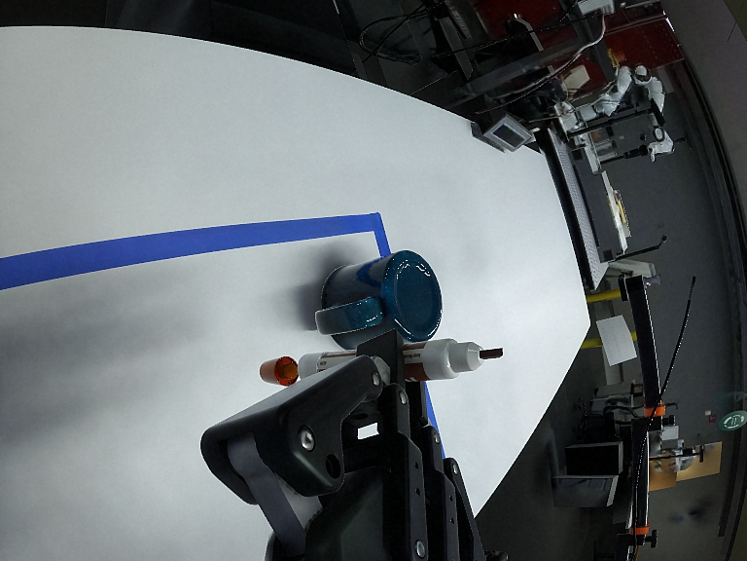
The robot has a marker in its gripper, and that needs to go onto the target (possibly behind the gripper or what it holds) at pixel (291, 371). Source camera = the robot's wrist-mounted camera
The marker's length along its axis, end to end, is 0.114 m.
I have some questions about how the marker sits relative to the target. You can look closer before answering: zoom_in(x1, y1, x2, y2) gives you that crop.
zoom_in(240, 330, 340, 430)
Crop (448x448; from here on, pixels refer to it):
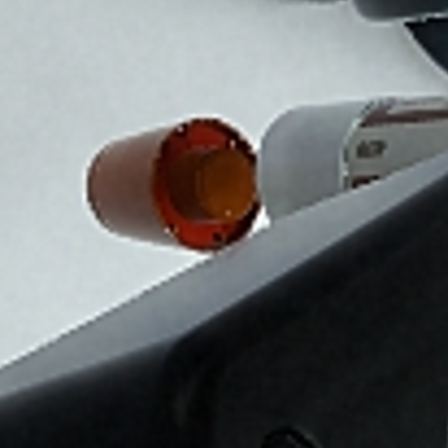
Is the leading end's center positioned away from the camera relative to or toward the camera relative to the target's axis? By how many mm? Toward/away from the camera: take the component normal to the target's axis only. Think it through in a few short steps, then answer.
Leading end at (308, 175), target at (230, 184)
Gap along the axis ≈ 18.7 mm
Pushed straight on, it lands at (227, 179)
Its miss has a component of 2.4 px toward the camera
Scale that way ≈ 6.06 px/mm
Offset = 2.4 / 6.06 = 0.4 mm
Answer: Toward, 0.4 mm
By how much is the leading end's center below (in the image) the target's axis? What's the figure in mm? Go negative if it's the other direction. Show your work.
Leading end at (308, 175), target at (230, 184)
Gap along the axis ≈ 18.7 mm
Pushed straight on, it lands at (227, 179)
Its miss has a component of 5.0 px up in the image
Scale that way ≈ 7.37 px/mm
Offset = 5.0 / 7.37 = 0.7 mm
Answer: -0.7
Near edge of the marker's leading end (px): (254, 178)
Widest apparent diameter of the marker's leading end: 141 px
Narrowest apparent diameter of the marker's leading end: 106 px
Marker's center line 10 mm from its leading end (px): (361, 173)
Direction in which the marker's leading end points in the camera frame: [-0.77, 0.20, 0.61]
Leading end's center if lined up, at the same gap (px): (311, 181)
